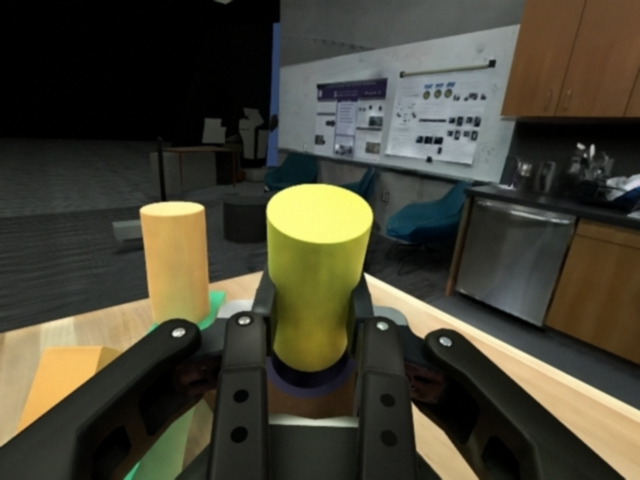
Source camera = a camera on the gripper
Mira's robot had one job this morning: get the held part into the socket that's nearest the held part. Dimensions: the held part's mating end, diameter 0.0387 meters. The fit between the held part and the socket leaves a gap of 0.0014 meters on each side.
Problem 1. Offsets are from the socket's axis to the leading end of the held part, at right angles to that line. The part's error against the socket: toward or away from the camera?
Away
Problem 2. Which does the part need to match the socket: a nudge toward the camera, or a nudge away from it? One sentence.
It needs a nudge toward the camera.
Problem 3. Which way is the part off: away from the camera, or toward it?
away
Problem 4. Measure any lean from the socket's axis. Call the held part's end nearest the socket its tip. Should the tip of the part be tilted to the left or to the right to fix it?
The tip should be tilted to the right.
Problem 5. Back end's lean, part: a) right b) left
a
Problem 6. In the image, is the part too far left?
No
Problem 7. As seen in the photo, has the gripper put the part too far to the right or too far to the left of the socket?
It has put it too far to the right.
